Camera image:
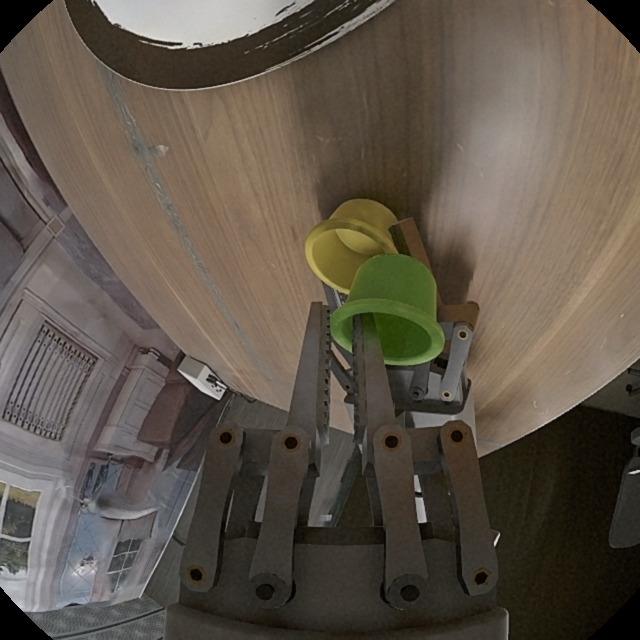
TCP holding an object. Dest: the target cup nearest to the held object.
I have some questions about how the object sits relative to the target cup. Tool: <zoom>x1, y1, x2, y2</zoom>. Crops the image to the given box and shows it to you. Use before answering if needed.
<zoom>230, 110, 590, 470</zoom>
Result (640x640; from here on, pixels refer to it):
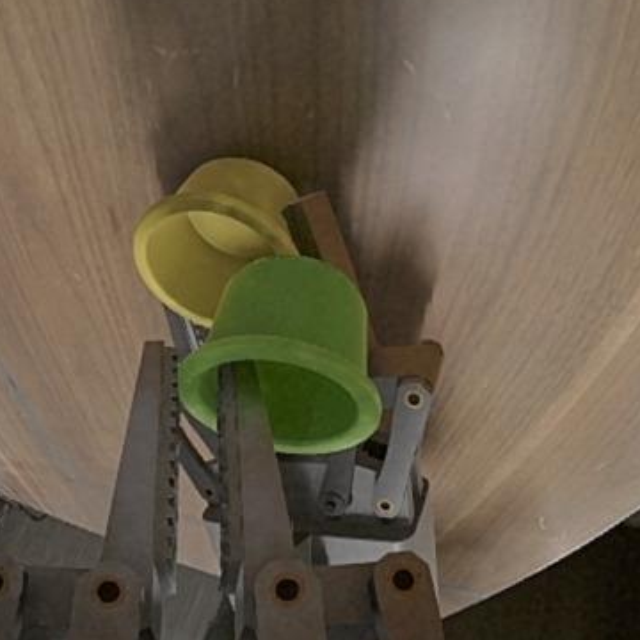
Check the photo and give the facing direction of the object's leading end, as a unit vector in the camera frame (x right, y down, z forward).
[0.28, -0.83, 0.48]
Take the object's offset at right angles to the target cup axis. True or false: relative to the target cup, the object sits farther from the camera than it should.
False
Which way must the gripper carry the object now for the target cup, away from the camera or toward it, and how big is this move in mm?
Away from the camera, 10.7 mm.
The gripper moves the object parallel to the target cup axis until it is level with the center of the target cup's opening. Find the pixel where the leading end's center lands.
(302, 279)
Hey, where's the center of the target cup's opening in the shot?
(213, 272)
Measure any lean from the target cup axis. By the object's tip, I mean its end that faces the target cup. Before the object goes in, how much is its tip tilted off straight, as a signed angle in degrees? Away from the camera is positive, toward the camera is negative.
-3°
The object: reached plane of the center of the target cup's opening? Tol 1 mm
No
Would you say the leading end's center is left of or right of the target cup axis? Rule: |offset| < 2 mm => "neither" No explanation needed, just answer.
Right
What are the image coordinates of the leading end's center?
(295, 301)
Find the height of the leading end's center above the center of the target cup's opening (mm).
9.2 mm
